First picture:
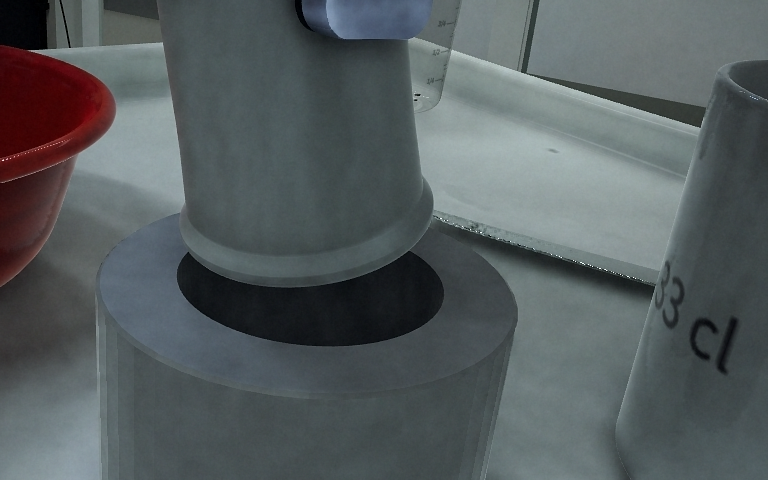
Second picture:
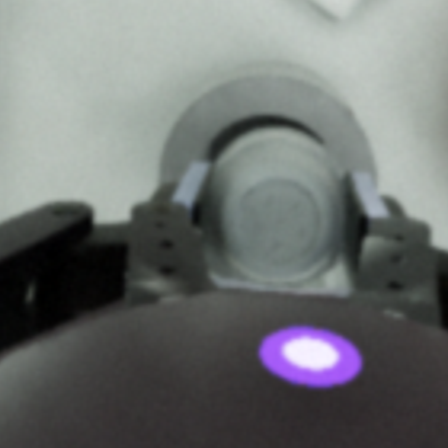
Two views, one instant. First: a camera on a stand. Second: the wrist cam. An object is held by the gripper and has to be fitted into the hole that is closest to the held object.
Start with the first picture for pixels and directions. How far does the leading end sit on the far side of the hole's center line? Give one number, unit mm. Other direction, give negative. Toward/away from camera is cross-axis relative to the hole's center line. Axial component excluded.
3

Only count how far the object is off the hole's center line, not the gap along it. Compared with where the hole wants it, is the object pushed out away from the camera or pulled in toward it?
Pushed out

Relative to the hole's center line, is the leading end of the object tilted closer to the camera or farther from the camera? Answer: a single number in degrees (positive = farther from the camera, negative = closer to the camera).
9

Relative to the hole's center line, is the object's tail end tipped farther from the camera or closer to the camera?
Closer
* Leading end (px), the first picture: (308, 215)
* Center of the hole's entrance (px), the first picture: (312, 276)
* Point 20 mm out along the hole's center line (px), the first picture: (321, 177)
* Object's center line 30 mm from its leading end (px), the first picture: (289, 62)
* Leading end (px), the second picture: (276, 196)
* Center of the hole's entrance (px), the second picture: (266, 184)
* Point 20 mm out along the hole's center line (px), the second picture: (265, 202)
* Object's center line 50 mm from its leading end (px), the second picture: (277, 211)
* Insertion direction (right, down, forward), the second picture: [0.05, -0.11, 0.99]
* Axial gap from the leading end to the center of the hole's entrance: 11 mm
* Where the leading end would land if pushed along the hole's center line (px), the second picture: (276, 186)
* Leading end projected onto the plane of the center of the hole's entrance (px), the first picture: (303, 268)
